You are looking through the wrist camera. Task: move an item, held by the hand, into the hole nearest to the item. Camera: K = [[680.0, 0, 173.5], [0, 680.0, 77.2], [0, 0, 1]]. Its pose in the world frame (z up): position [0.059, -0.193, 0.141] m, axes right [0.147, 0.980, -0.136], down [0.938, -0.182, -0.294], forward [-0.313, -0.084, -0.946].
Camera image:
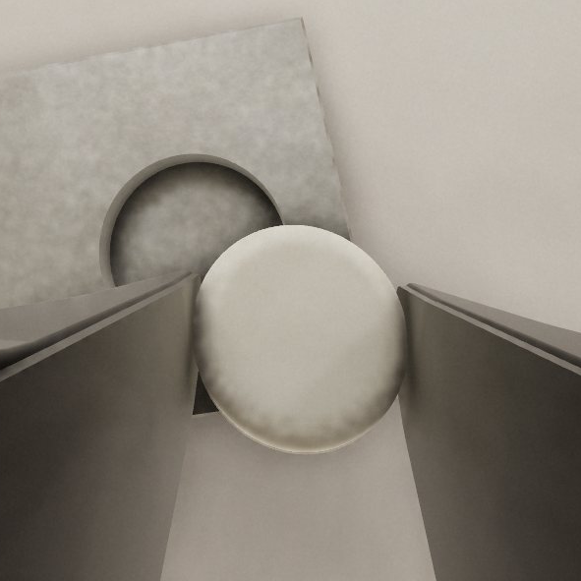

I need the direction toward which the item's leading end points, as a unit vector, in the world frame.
[0.19, -0.03, -0.98]
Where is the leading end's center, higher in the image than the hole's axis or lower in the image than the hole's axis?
Lower
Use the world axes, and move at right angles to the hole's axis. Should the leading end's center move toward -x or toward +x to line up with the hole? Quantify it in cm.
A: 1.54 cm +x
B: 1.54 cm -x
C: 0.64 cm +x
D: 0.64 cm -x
B
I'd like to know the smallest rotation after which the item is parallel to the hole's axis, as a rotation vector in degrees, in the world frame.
[2, 11, 0]
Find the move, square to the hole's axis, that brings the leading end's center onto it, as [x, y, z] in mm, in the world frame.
[-15.4, -13.4, 0.0]
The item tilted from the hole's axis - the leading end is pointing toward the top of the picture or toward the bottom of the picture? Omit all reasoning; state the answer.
Down
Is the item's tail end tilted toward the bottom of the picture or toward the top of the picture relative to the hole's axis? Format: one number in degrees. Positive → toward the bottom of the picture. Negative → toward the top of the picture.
-11
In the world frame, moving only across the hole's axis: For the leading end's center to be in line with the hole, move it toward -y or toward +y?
-y
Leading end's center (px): (295, 339)
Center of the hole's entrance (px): (192, 248)
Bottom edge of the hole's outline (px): (193, 350)
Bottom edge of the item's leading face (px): (301, 453)
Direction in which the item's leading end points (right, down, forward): [0.13, 0.47, 0.87]
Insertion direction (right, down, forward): [0.14, 0.29, 0.95]
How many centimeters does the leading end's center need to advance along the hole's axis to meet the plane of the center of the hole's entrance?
Hard to tell when looking along the axis: roughly 0.20 to 1.40 cm. A look from the side would settle it.
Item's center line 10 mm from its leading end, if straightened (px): (298, 345)
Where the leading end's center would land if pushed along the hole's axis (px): (293, 336)
